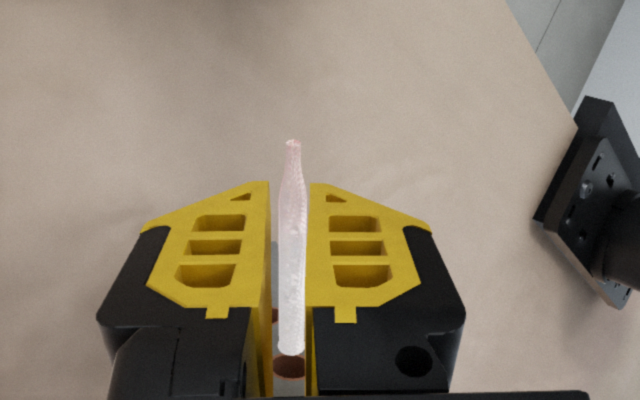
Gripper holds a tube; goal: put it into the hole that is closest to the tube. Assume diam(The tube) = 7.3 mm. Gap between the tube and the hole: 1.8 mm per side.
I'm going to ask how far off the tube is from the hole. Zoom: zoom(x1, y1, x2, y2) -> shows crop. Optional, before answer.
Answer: zoom(220, 220, 390, 390)
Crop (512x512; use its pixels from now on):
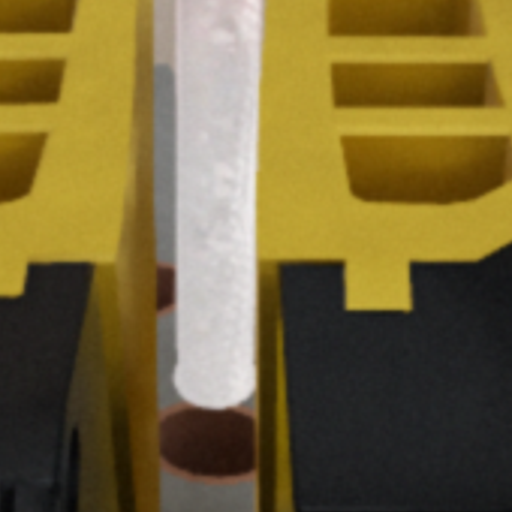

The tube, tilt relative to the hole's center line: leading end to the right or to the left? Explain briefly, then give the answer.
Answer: Leading end at (215, 379)
30 mm back along its center line: (218, 111)
If it were straight, that would be at (244, 77)
The difference has a component of 22.5 px to the left
At about 11.95 px/mm, that's 22.5 / 11.95 = 1.9 mm
Its rear end leans asin(1.9 / 30) = 4° that way, so its leading end points to the right
Final answer: Right

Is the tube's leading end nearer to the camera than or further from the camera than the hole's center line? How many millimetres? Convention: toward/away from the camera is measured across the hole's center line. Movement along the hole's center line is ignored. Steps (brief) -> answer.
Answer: Leading end at (215, 379), hole at (213, 441)
Gap along the axis ≈ 5.1 mm
Pushed straight in, it lands at (210, 427)
Its miss has a component of 13.1 px further from the camera
Scale that way ≈ 6.34 px/mm
Offset = 13.1 / 6.34 = 2.1 mm
Final answer: Further, 2.1 mm

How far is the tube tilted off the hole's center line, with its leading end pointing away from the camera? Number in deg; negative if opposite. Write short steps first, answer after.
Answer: Leading end at (215, 379)
30 mm back along its center line: (218, 111)
If it were straight, that would be at (244, 77)
The difference has a component of 29.6 px nearer to the camera
At about 5.15 px/mm, that's 29.6 / 5.15 = 5.7 mm
Its rear end leans asin(5.7 / 30) = 11° that way, so its leading end points further from the camera
Final answer: 11
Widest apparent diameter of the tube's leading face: 82 px
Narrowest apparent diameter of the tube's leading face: 57 px
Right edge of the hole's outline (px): (274, 446)
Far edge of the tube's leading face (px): (217, 350)
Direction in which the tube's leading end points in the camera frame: [-0.03, 0.84, 0.54]
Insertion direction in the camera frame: [-0.10, 0.93, 0.37]
